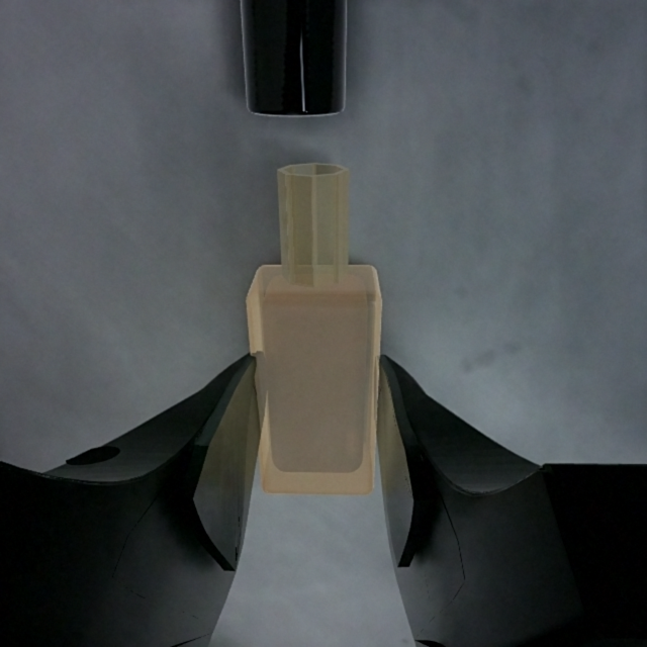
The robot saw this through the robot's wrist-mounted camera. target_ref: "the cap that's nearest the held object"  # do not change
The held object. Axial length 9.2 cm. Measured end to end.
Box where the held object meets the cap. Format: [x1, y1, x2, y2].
[140, 70, 510, 440]
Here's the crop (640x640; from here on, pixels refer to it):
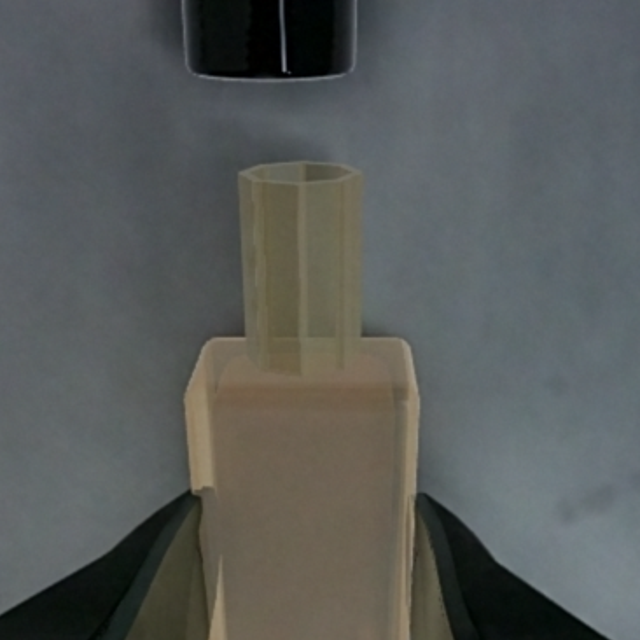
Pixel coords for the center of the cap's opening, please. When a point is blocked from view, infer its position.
[271, 73]
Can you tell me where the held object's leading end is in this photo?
[300, 172]
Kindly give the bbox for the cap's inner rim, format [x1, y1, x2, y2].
[200, 66, 341, 80]
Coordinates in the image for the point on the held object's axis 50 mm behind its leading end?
[305, 494]
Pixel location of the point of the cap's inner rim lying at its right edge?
[342, 72]
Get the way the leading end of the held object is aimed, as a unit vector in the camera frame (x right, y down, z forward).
[-0.01, -0.89, -0.45]
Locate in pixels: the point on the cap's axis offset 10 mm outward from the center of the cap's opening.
[272, 153]
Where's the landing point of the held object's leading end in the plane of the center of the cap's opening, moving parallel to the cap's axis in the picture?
[299, 72]
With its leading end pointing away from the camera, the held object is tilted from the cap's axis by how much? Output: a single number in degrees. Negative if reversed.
0.6
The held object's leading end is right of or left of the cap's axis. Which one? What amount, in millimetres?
right, 3.6 mm
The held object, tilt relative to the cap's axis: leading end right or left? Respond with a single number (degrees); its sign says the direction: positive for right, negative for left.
-0.5
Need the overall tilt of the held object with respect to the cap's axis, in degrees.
0.8 degrees
